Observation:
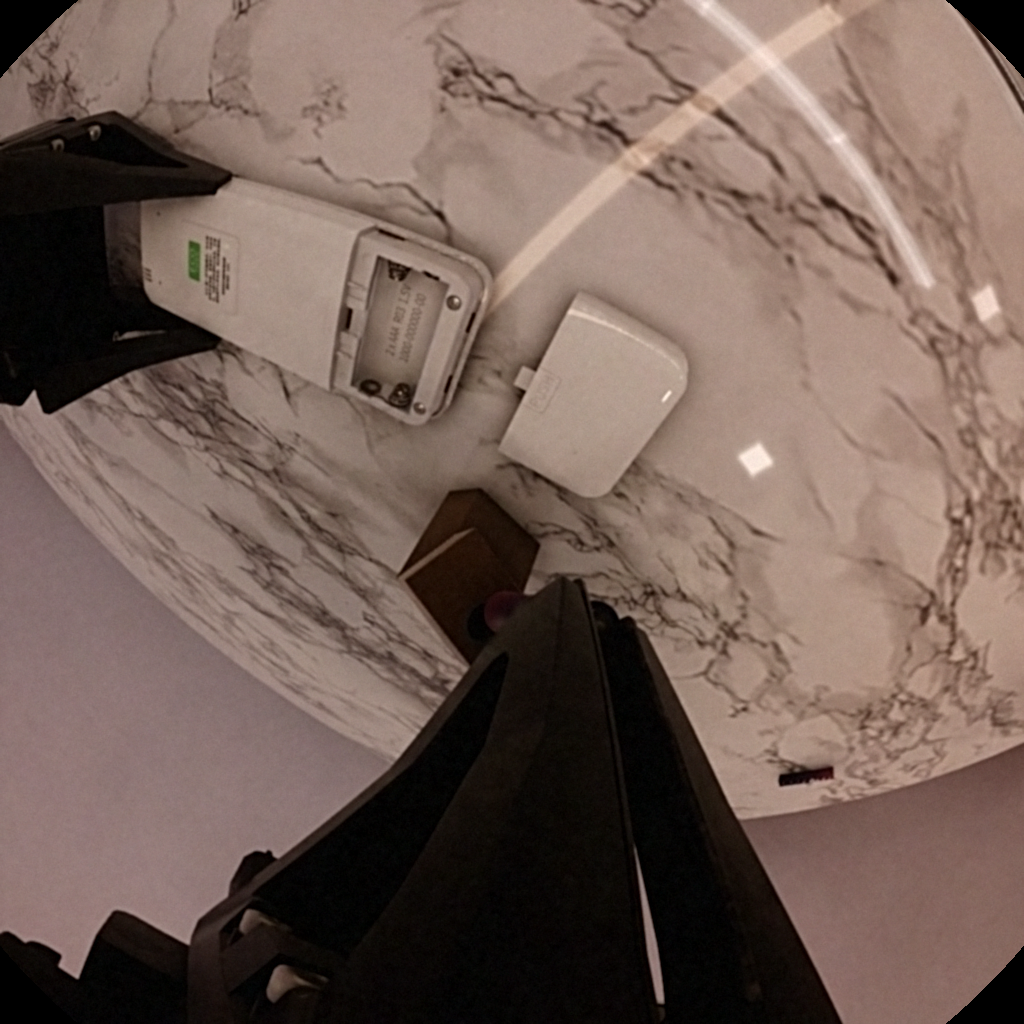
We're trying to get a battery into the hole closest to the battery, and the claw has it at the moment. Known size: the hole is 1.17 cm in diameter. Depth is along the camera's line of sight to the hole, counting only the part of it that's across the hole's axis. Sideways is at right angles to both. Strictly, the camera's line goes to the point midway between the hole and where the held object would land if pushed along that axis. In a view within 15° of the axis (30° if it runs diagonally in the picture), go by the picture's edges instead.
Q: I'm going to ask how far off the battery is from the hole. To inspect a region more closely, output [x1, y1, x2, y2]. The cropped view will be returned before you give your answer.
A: [420, 520, 560, 660]
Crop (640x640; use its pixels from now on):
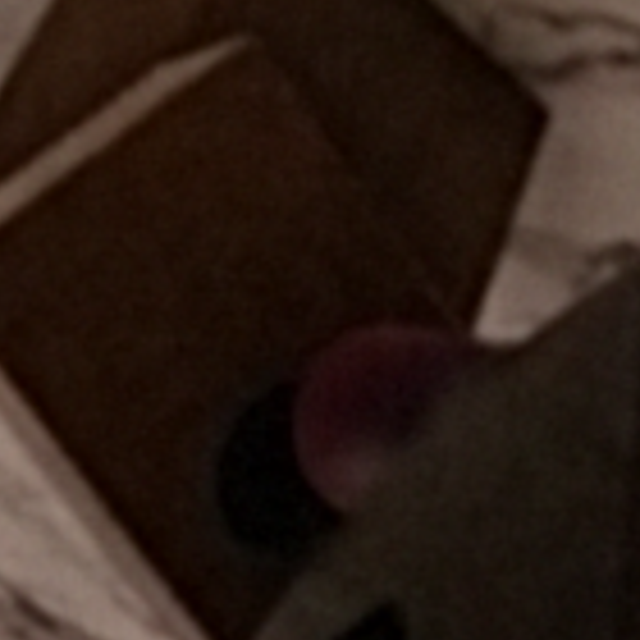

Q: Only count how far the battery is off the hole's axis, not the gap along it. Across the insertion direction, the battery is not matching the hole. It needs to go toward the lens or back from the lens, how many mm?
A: Back from the lens, 2.8 mm.

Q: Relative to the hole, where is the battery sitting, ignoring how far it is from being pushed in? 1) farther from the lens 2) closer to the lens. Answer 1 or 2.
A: 2

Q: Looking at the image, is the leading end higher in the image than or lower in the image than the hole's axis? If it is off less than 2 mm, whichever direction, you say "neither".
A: Higher
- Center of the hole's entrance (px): (312, 478)
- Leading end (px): (379, 422)
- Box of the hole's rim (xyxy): [218, 382, 403, 573]
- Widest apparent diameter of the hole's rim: 191 px
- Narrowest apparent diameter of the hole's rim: 182 px
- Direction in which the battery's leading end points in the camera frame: [-0.35, 0.12, 0.93]
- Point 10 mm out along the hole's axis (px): (364, 497)
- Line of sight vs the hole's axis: 18 degrees
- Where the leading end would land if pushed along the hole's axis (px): (290, 400)
